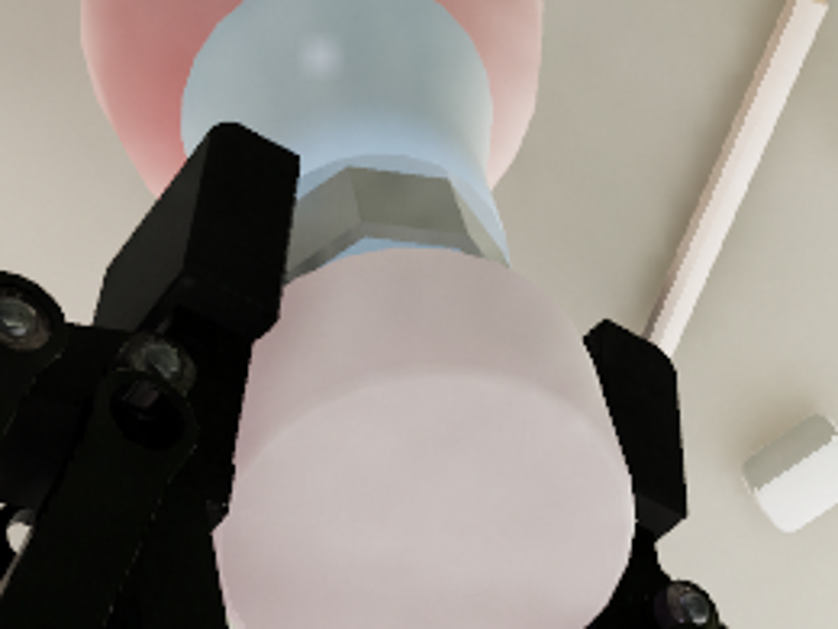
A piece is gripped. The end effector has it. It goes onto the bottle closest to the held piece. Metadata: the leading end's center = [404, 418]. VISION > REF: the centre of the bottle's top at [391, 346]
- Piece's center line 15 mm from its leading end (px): [424, 539]
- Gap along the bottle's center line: 21.5 mm
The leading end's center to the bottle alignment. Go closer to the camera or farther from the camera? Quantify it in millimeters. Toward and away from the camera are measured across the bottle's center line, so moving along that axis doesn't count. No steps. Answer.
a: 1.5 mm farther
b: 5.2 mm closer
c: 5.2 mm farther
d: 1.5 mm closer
c
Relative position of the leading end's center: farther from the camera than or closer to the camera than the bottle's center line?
Closer
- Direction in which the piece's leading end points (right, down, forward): [-0.12, -0.52, 0.85]
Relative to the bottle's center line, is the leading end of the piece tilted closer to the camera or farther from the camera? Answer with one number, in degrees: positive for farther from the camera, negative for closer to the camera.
-4.0
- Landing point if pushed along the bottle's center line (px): [374, 295]
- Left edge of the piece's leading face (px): [212, 460]
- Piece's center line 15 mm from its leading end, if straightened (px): [430, 526]
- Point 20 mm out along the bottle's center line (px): [419, 463]
